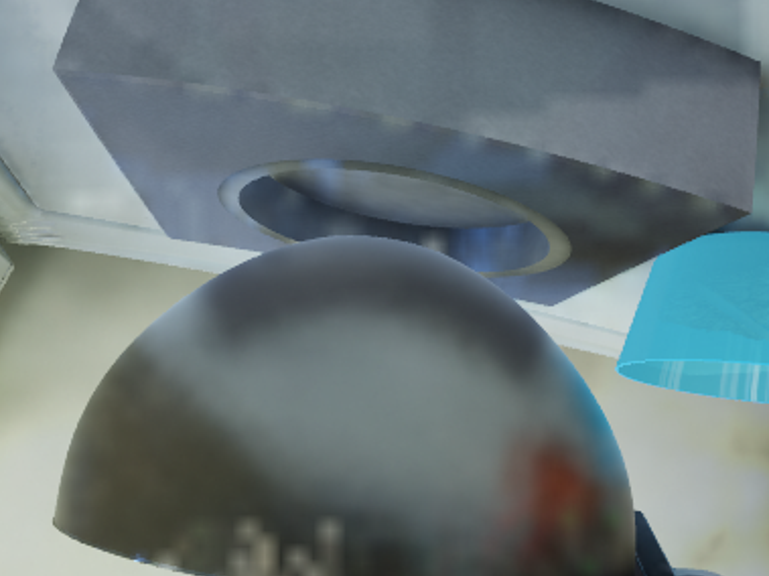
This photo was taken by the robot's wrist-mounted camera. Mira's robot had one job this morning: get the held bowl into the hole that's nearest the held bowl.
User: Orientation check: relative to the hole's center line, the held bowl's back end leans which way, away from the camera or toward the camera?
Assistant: Toward
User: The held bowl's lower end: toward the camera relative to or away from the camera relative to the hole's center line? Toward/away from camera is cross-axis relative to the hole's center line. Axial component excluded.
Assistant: Toward
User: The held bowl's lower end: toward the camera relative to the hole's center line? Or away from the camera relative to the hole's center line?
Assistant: Toward
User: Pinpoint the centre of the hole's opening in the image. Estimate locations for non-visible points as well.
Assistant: [392, 228]
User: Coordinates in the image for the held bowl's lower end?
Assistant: [385, 261]
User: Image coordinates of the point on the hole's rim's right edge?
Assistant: [544, 258]
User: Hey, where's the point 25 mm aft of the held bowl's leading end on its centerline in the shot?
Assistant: [366, 373]
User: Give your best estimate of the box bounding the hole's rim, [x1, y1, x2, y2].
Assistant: [238, 168, 549, 272]
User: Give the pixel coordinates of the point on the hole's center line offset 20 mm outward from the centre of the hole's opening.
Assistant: [378, 304]
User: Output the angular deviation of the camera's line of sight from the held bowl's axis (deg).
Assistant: 74°
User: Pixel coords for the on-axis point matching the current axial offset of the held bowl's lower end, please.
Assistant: [382, 283]
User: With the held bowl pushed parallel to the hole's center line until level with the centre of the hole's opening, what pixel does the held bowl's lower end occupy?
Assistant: [396, 199]
